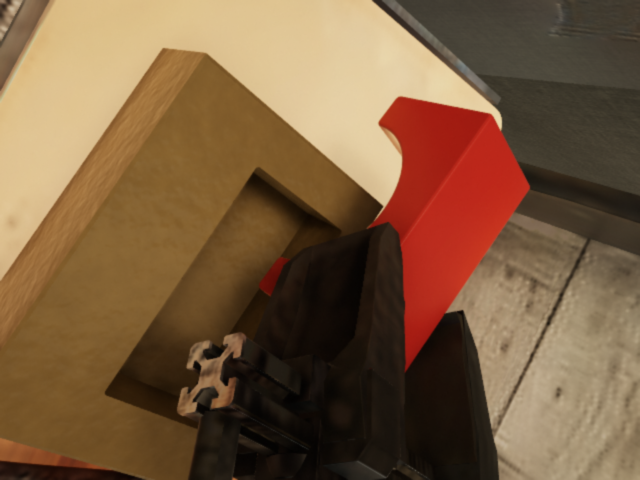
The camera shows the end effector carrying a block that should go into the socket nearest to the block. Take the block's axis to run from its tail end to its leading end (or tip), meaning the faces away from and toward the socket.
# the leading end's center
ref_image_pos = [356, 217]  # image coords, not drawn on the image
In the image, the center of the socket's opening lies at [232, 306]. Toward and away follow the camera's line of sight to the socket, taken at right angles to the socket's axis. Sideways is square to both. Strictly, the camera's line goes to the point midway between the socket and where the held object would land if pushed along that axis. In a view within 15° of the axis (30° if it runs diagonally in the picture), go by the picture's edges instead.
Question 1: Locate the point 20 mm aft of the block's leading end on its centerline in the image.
[411, 241]

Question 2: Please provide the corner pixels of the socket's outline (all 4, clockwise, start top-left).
[257, 165], [342, 231], [209, 433], [103, 394]

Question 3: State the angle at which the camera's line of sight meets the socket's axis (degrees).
34

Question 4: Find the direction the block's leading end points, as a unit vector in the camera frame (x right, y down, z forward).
[-0.61, -0.32, 0.72]

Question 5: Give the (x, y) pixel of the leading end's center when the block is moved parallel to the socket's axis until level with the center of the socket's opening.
[347, 213]

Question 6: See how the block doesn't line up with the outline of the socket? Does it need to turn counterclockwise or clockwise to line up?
counterclockwise

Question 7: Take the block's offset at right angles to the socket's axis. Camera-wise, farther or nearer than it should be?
Farther

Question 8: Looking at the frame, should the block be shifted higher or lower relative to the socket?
Lower

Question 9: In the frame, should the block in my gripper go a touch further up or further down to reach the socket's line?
down

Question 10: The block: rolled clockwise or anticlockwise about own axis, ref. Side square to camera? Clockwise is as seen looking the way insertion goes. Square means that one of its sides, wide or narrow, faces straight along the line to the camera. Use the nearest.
Clockwise

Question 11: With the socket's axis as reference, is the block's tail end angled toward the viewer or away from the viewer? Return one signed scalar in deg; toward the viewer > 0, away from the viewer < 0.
-7

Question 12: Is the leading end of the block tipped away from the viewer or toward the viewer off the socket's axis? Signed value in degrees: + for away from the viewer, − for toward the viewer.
-7
